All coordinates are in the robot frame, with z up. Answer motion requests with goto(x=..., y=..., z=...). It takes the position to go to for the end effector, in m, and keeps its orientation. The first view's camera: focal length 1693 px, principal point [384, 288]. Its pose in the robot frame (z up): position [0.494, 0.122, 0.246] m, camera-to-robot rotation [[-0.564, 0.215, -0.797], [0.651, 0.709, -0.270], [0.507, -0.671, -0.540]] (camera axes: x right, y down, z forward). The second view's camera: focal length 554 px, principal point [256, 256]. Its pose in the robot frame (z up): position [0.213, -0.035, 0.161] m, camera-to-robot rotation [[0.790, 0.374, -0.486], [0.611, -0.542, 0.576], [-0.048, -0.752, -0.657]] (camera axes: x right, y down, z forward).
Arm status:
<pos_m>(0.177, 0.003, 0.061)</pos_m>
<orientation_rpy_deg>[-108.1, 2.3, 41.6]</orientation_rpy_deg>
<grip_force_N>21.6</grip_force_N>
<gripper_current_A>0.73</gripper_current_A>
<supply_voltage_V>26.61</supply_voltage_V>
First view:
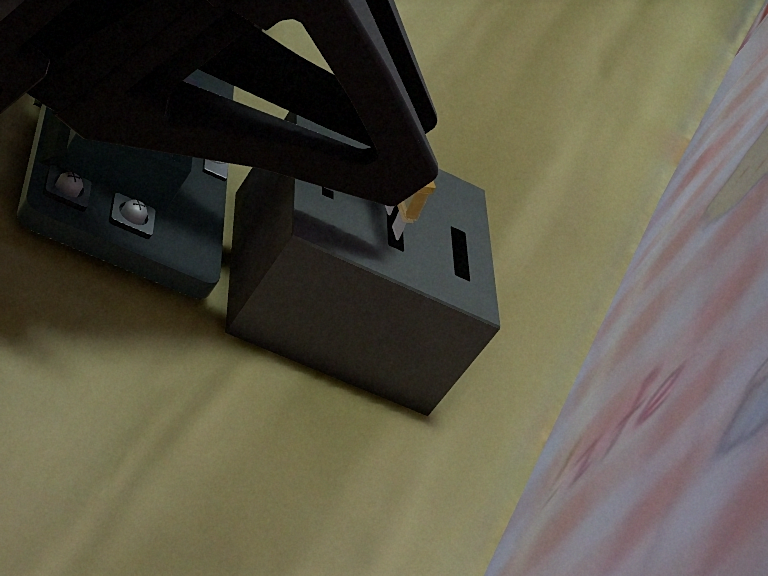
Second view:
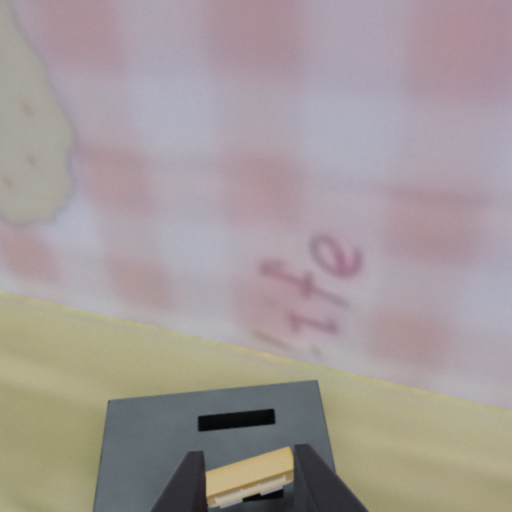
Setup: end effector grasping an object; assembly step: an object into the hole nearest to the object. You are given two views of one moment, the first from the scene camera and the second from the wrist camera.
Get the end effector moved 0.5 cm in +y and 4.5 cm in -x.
goto(x=0.132, y=0.008, z=0.061)
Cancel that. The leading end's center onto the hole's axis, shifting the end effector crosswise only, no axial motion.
goto(x=0.174, y=0.003, z=0.061)
